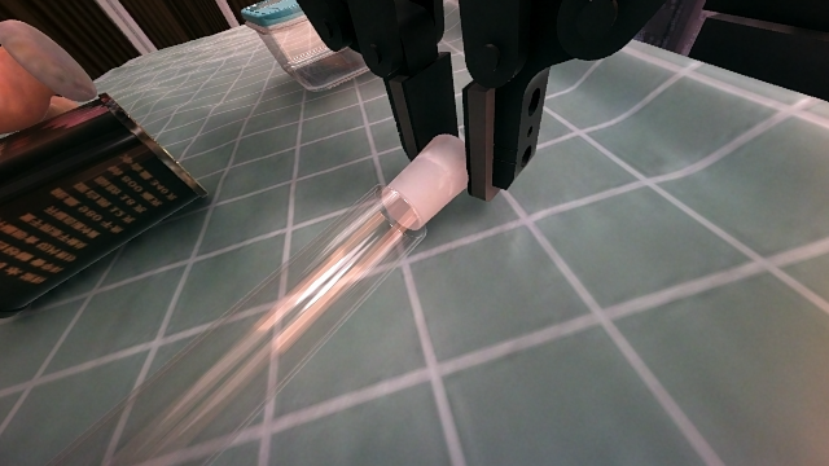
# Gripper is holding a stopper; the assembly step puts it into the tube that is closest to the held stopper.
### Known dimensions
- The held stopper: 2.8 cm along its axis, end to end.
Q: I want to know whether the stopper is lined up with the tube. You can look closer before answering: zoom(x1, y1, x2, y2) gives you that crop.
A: zoom(360, 120, 510, 270)
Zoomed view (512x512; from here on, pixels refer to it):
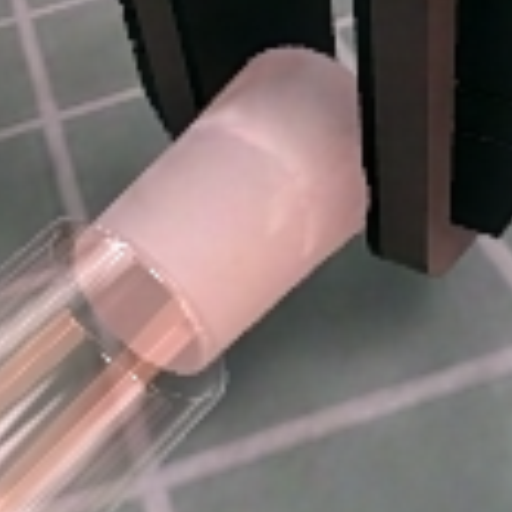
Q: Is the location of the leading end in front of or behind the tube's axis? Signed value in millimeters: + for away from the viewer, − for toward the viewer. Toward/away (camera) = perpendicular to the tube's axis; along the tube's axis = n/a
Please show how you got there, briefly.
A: Leading end at [134, 310], tube at [134, 314]
Gap along the axis ≈ 2.3 mm
Pushed straight in, it lands at [117, 326]
Its miss has a component of 20.5 px away from the viewer
Scale that way ≈ 4.71 px/mm
Offset = 20.5 / 4.71 = 4.4 mm
=> 4.4
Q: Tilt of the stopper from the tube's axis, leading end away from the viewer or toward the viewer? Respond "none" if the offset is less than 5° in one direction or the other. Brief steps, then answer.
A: Leading end at [134, 310]
20 mm back along its center line: [270, 181]
If it were straight, that would be at [270, 181]
The difference has a component of 0.3 px away from the viewer
At about 6.21 px/mm, that's 0.3 / 6.21 = 0.0 mm
Its back end leans asin(0.0 / 20) = 0° that way
=> none
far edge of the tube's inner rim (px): [104, 342]
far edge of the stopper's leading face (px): [109, 334]
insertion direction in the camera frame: [-0.64, 0.66, -0.40]
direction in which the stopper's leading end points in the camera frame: [-0.64, 0.66, -0.40]
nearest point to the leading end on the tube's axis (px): [152, 297]
